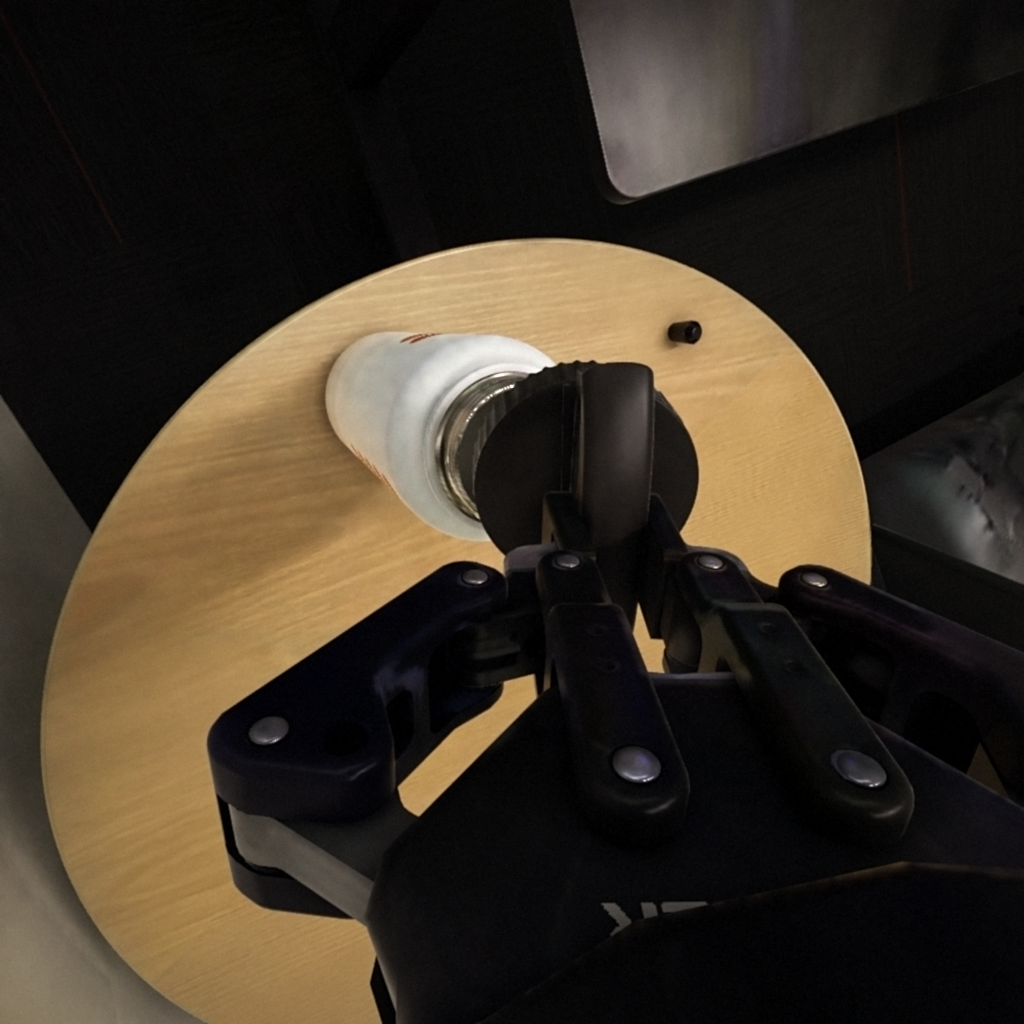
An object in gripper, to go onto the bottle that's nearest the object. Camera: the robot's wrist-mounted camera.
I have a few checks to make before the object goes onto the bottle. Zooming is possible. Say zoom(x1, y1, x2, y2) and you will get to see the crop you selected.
zoom(280, 70, 870, 660)
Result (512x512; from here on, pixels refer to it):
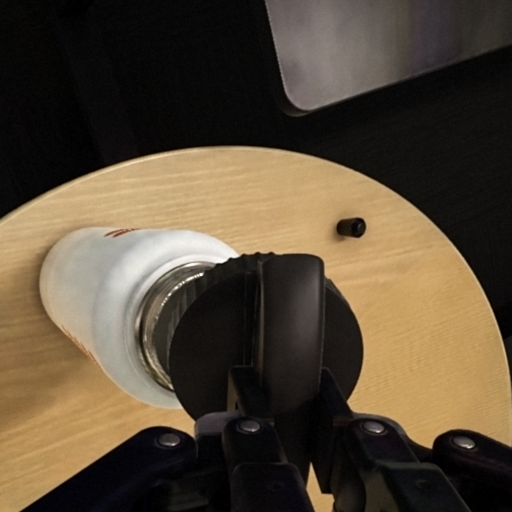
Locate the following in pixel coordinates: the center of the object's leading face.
(259, 341)
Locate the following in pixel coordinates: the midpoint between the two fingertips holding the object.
(277, 396)
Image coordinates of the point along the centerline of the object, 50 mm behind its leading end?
(279, 405)
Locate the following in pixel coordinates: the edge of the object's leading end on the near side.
(178, 299)
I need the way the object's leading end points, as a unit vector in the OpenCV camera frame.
[-0.03, -0.45, 0.89]
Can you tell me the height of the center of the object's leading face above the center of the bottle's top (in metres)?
0.0426 m
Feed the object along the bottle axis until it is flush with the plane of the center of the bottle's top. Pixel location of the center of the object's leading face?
(213, 323)
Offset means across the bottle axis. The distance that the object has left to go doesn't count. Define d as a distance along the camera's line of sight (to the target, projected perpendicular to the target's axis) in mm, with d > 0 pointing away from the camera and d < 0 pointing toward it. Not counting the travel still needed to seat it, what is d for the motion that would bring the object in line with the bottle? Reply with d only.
2.0
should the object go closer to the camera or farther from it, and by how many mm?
farther from the camera, 2.0 mm
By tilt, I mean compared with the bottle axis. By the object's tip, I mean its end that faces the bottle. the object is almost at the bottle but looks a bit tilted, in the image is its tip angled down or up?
its tip is angled up.
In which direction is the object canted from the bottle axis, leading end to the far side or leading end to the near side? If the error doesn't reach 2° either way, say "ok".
Far side
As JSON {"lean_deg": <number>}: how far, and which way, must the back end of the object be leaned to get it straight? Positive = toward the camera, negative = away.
{"lean_deg": -15}
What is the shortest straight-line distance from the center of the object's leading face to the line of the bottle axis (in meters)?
0.0056 m
